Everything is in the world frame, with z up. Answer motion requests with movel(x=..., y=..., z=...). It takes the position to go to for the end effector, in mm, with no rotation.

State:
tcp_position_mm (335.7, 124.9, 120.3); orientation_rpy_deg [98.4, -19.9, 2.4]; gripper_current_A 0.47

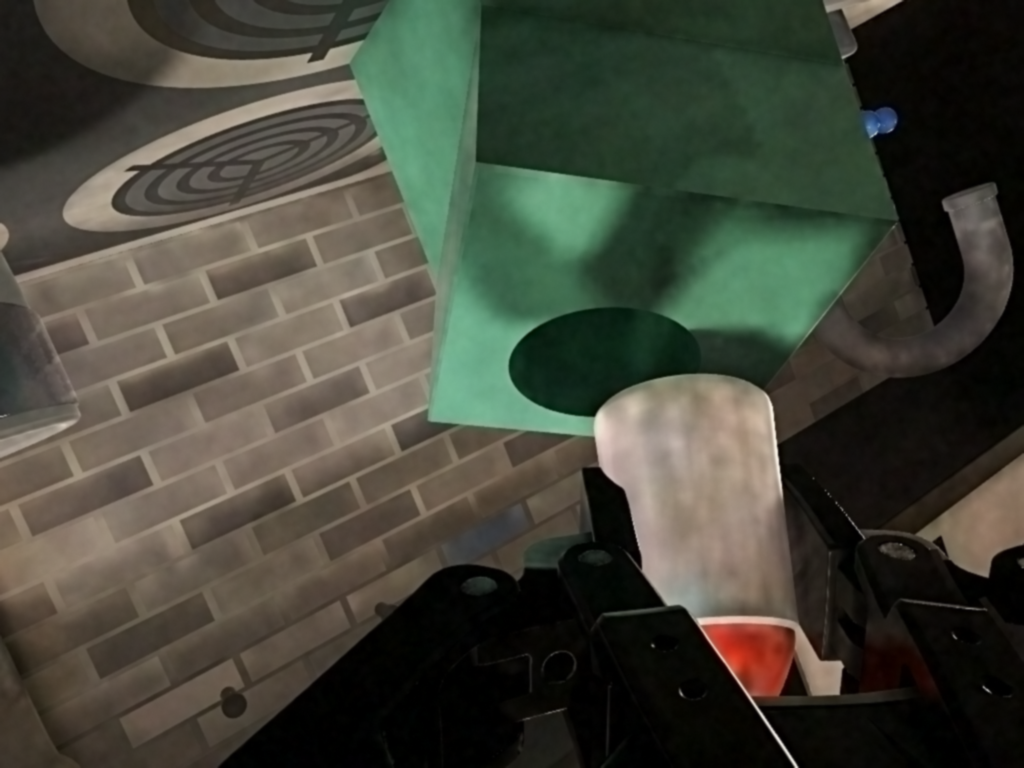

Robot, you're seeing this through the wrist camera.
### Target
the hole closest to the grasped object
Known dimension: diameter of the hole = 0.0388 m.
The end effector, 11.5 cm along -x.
movel(x=220.7, y=124.9, z=120.3)
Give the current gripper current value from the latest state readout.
0.47 A
